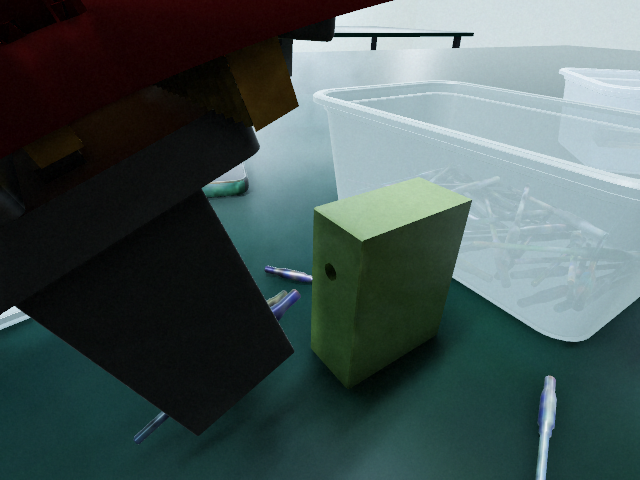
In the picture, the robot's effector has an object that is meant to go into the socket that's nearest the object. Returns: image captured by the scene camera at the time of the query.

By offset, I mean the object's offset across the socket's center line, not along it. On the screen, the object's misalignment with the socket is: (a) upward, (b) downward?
(b) downward

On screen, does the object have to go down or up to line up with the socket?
Up

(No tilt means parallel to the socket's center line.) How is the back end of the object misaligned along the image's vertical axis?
Tilted down

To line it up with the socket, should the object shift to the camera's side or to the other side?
the camera's side

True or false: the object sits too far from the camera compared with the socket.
True

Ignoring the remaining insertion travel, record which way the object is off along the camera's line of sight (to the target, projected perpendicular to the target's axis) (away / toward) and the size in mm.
Away, 0.9 mm

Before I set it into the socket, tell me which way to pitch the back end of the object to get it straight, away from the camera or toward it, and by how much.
Toward the camera by 15.9°

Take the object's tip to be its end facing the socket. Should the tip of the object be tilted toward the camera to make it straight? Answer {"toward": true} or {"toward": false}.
{"toward": false}

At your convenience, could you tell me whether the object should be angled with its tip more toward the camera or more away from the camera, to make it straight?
Away
